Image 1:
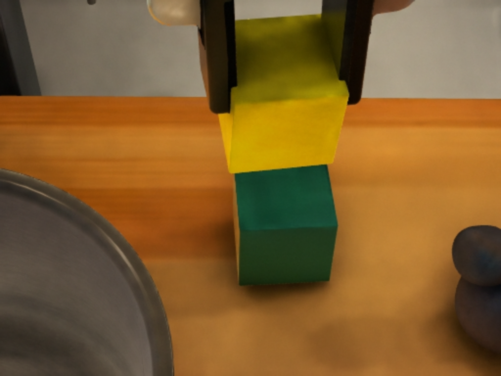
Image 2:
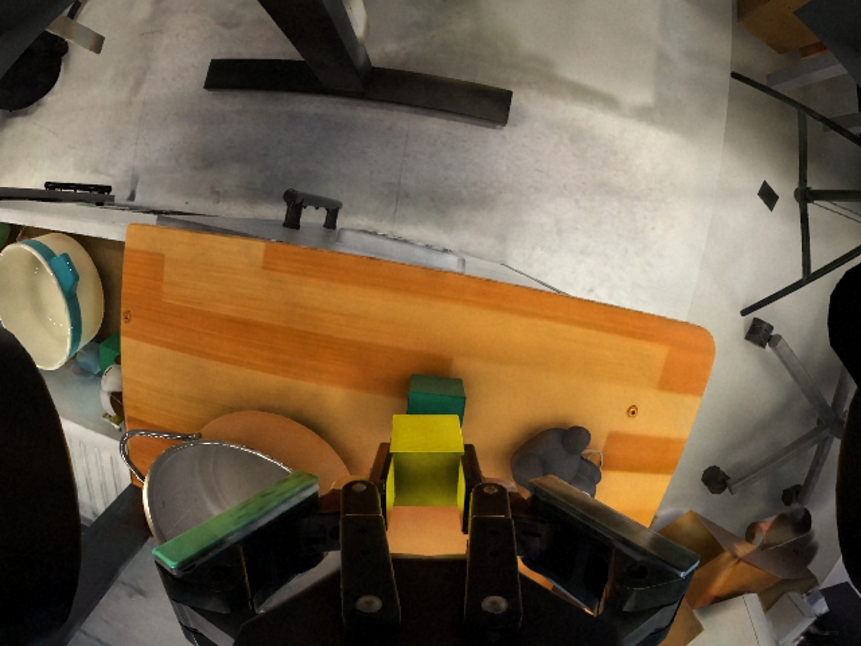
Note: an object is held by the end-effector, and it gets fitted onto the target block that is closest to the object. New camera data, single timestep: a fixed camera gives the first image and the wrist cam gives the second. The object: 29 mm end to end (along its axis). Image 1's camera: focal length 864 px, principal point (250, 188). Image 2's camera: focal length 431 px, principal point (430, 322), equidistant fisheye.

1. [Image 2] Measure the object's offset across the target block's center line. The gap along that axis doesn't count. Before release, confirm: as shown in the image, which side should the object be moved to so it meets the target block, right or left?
Right
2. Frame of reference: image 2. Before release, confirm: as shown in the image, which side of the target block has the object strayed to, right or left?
Left
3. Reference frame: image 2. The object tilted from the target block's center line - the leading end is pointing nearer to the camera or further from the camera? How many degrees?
6° nearer
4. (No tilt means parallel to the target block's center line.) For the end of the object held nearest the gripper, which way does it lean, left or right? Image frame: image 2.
right
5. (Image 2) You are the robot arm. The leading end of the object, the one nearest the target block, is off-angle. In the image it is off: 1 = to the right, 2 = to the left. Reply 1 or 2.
2
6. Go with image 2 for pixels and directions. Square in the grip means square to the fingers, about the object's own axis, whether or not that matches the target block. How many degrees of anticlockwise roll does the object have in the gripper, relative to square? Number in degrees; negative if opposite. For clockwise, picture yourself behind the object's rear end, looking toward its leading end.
0
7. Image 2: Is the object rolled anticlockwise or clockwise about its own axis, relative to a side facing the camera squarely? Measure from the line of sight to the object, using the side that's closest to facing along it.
clockwise
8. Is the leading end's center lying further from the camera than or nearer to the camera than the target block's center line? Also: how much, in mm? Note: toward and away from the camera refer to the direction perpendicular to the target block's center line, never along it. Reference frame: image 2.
1.6 mm nearer
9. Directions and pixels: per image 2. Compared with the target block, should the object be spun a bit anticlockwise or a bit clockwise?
clockwise
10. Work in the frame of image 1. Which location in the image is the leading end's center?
(272, 128)
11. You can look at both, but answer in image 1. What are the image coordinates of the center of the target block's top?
(284, 190)
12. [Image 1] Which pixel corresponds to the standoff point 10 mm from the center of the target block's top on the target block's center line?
(285, 168)
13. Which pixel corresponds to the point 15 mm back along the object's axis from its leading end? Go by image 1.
(277, 93)
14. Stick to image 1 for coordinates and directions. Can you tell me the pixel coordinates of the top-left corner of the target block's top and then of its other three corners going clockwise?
(232, 156), (326, 152), (339, 226), (239, 231)
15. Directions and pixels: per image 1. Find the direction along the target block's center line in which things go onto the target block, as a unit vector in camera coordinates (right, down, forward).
[-0.02, 0.65, 0.76]
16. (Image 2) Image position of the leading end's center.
(425, 441)
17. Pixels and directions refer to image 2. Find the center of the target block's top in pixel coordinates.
(434, 420)
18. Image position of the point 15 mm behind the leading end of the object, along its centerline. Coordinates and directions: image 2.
(425, 460)
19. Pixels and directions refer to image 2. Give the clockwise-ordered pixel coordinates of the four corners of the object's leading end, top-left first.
(393, 413), (458, 414), (455, 465), (394, 465)
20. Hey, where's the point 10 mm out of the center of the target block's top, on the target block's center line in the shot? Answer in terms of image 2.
(434, 429)
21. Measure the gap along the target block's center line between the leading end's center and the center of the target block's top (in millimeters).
26.0
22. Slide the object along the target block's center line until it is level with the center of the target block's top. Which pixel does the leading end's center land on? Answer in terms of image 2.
(425, 417)
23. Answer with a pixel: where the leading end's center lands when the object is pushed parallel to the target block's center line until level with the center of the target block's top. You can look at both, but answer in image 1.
(269, 188)
